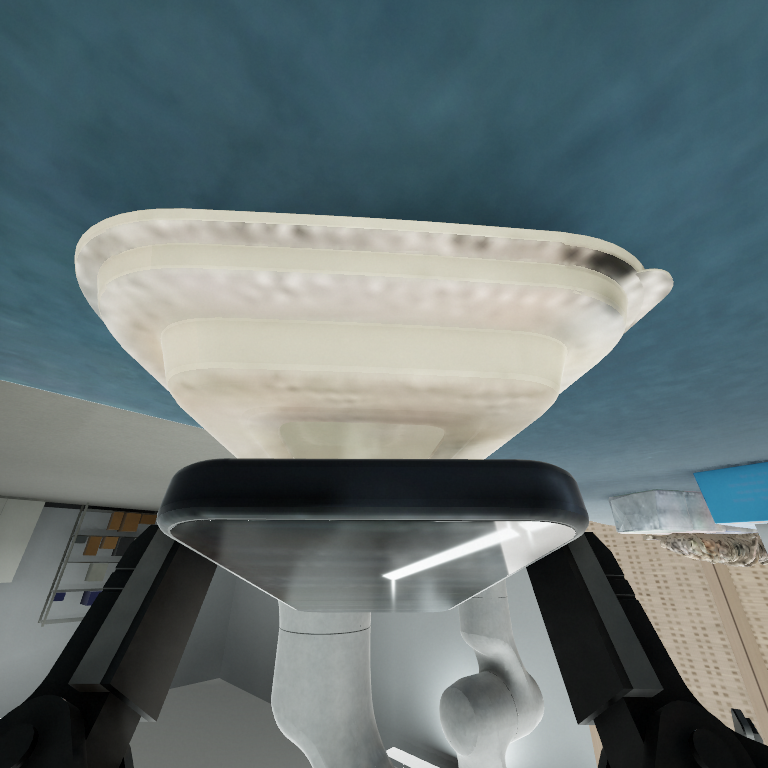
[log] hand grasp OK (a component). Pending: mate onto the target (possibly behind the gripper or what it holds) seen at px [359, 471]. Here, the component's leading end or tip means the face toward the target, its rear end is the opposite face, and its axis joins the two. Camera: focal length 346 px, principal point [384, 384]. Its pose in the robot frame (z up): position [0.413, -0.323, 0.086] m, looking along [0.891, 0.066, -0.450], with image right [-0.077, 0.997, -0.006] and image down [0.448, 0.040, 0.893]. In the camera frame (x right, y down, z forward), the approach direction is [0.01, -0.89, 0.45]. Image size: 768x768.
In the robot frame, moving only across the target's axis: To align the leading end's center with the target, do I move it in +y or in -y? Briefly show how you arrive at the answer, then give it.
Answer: Move right ≈ -6.2 mm, along [-0.03, 1.00, 0.00]
Move away from the camera ≈ -4.2 mm, along [1.00, 0.03, 0.00]
y: -6.2 × 1.0 + -4.2 × 0.03 = -6.3 mm
Final answer: -y

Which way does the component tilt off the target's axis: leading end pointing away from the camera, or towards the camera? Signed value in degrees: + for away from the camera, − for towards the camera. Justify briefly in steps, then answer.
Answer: If it were straight, the component would be seen about 90° from end-on
It's seen about 79° from end-on
Its rear end leans 90 - 79 = 11° towards the camera, so its leading end points away from the camera
Final answer: 11

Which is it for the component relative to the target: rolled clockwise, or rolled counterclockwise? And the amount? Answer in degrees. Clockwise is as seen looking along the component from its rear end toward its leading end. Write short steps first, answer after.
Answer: Across its leading end, its midline runs from [262, 556] to [482, 558]
Matched to the target, that would run from [260, 555] to [481, 559]
So it's rolled about 3° counterclockwise
Final answer: counterclockwise, 3°

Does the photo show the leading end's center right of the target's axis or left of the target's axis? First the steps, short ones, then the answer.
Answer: Leading end at [373, 557], target at [359, 471]
Gap along the axis ≈ 31.4 mm
Pushed straight on, it lands at [374, 474]
Its miss has a component of 15.0 px right
Scale that way ≈ 2.41 px/mm
Offset = 15.0 / 2.41 = 6.2 mm
Final answer: right

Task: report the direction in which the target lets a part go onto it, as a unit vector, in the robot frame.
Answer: [0.00, 0.00, -1.00]

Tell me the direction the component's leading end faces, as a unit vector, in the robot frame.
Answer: [0.20, 0.01, -0.98]

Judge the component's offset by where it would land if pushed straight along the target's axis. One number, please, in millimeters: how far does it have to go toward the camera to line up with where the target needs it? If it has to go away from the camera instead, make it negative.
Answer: +4.2 mm

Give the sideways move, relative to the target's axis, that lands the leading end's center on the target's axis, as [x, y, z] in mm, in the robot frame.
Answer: [-4.0, -6.4, 0.0]

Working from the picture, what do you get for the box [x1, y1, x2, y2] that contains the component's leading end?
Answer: [143, 450, 602, 590]

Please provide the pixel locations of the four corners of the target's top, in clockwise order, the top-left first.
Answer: [147, 383], [565, 399], [430, 500], [283, 498]

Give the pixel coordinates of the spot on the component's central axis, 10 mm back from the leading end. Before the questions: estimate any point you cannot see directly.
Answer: [372, 587]

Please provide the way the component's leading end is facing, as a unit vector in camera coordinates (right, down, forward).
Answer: [0.00, -0.79, 0.62]
